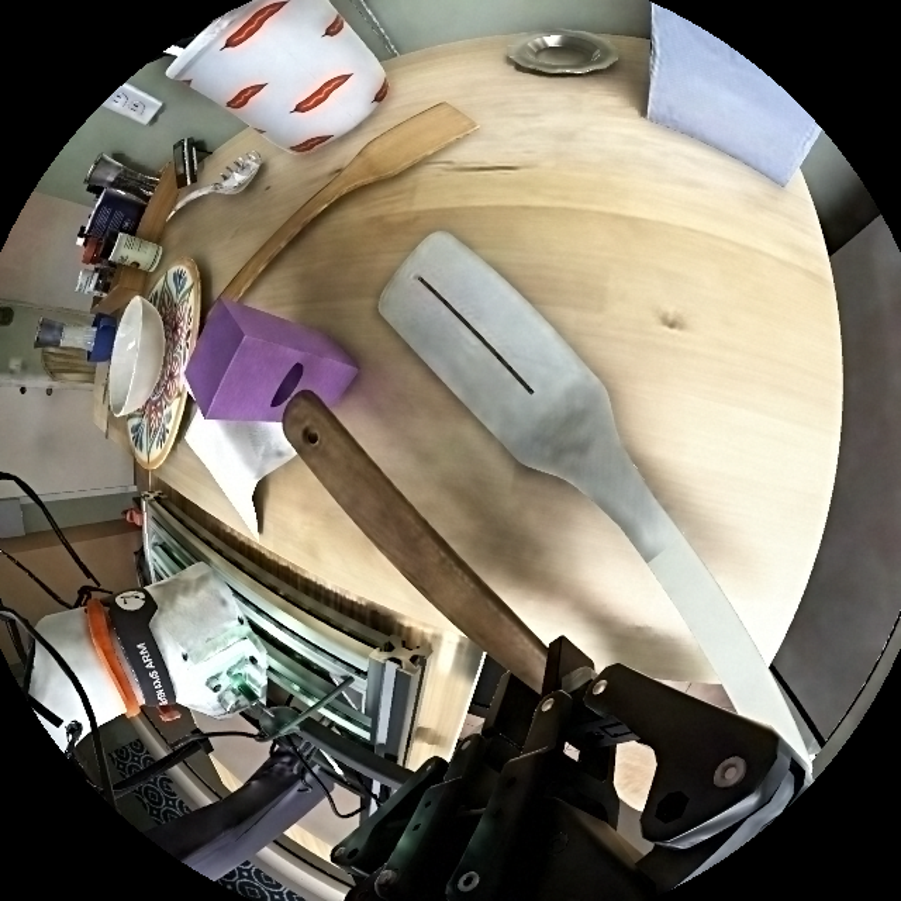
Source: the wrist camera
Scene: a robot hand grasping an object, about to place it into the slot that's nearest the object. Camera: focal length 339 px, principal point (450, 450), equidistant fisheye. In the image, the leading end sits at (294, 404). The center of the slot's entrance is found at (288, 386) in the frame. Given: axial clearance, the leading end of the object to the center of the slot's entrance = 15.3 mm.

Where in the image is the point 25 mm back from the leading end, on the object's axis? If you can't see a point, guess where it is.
(321, 438)
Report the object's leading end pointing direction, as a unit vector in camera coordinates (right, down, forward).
[-0.69, -0.68, 0.22]
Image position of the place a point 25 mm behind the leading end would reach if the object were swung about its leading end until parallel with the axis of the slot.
(320, 438)
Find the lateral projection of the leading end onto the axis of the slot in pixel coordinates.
(302, 404)
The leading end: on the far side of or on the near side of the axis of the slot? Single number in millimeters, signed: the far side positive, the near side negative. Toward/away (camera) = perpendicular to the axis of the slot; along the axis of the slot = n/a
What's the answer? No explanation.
-4.2
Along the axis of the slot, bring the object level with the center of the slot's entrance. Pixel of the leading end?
(280, 385)
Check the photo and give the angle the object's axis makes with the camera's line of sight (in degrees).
53
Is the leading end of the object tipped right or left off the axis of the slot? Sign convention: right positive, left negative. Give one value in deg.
-1
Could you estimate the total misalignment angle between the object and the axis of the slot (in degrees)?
1
